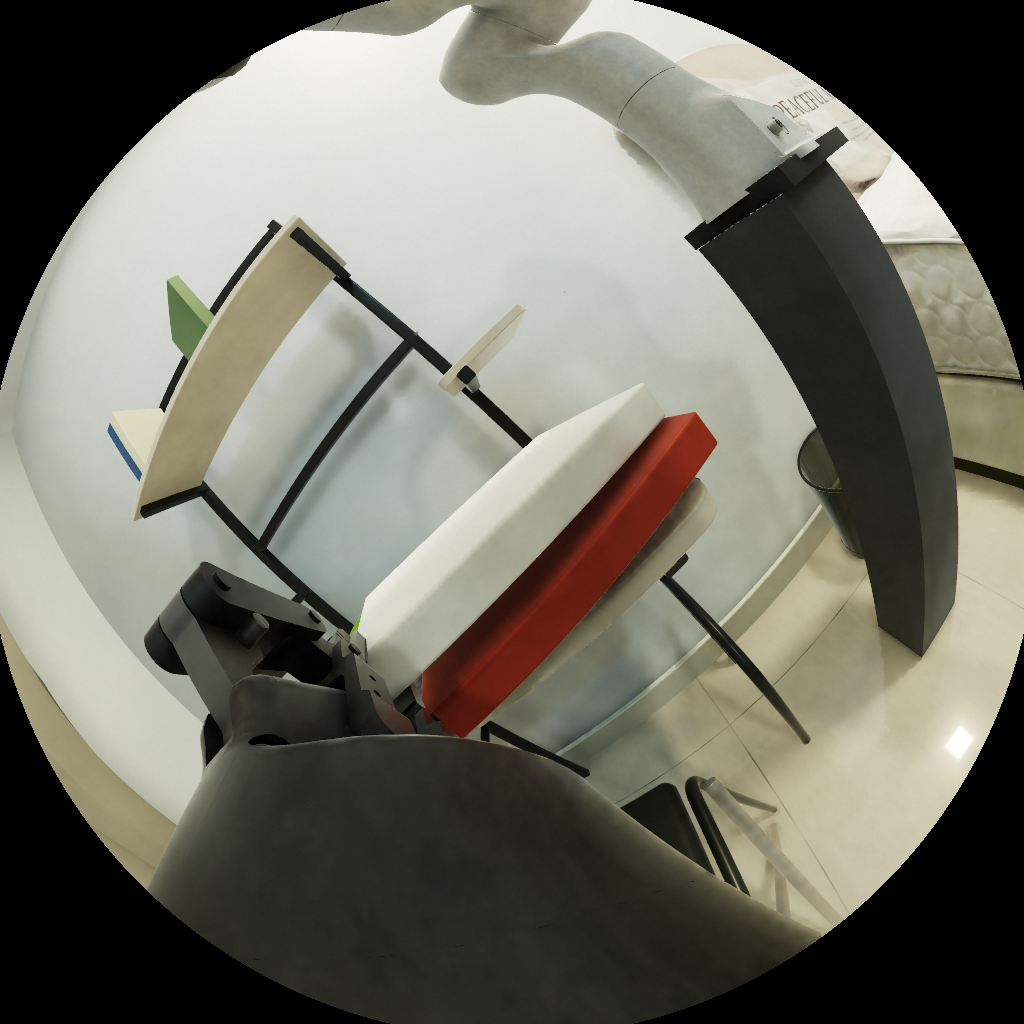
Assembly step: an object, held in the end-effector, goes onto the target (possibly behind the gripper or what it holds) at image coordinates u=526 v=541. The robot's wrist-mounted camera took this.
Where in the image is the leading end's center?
[500, 537]
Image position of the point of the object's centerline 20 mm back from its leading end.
[479, 513]
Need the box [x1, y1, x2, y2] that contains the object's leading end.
[385, 414, 667, 707]
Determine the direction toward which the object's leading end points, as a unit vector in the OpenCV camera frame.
[0.64, 0.74, 0.21]
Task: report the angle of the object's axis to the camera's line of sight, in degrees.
76°
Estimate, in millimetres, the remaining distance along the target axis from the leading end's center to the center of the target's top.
14.3 mm
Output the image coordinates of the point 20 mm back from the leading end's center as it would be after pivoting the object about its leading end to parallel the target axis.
[476, 516]
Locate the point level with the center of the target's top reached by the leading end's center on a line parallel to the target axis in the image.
[516, 551]
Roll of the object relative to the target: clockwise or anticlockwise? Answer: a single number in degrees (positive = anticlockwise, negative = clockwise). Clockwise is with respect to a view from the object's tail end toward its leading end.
11
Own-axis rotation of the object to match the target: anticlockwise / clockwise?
Clockwise
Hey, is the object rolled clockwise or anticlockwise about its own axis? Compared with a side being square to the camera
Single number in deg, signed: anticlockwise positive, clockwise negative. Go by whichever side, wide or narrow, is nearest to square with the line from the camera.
11
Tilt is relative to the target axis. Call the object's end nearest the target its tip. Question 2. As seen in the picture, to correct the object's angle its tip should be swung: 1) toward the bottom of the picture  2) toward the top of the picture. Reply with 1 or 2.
2
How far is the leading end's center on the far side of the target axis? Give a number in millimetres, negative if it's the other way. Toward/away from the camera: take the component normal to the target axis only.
1.3
